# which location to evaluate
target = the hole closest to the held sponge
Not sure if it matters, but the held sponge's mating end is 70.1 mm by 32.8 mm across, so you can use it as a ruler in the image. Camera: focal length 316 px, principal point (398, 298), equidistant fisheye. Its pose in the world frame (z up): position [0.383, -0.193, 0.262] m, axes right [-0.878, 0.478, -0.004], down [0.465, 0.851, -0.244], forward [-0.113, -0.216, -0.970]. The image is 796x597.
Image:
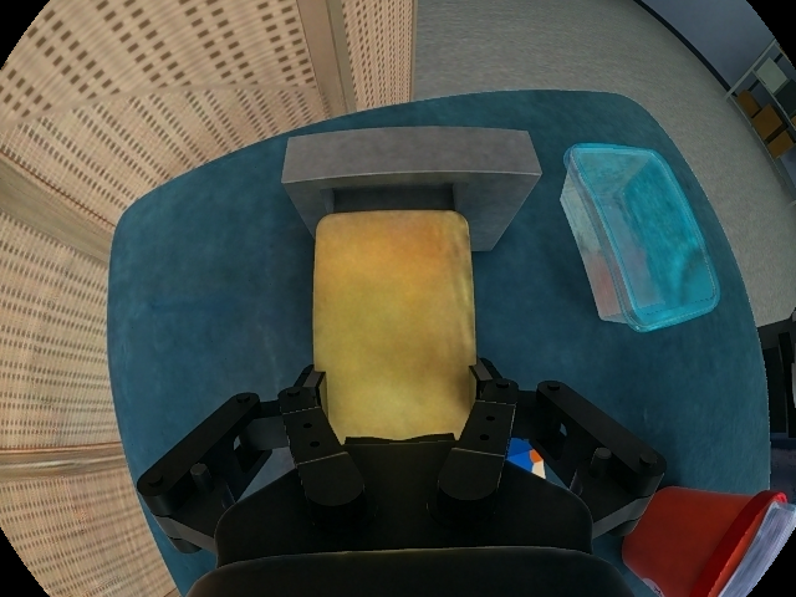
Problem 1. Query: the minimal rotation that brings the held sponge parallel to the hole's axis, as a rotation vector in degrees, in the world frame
[5, -2, 1]
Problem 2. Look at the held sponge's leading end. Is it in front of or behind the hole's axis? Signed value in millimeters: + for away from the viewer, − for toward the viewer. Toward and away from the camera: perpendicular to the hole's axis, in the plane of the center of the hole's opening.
0.2
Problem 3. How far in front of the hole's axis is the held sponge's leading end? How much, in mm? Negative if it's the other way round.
-0.2
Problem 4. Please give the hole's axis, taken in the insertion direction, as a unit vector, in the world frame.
[-0.43, -0.90, 0.00]
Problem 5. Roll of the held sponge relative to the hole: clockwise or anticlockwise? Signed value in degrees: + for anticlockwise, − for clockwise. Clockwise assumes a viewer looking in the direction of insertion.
-0.3
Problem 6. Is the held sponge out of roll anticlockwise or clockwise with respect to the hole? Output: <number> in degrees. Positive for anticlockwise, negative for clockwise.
-0.3
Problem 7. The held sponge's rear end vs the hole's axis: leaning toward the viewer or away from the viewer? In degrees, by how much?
Away, 5.3 degrees
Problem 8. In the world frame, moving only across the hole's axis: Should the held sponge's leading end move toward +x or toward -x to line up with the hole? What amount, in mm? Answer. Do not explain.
-x, 2.0 mm
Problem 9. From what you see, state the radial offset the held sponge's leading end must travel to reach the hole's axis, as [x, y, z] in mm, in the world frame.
[-2.0, 1.0, 0.2]
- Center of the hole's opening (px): (394, 202)
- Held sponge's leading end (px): (390, 222)
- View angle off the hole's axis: 58.5 degrees
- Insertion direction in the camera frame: [-0.05, -0.97, 0.24]
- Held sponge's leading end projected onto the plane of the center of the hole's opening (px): (389, 203)
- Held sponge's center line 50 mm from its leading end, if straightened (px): (395, 321)
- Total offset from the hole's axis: 2.2 mm
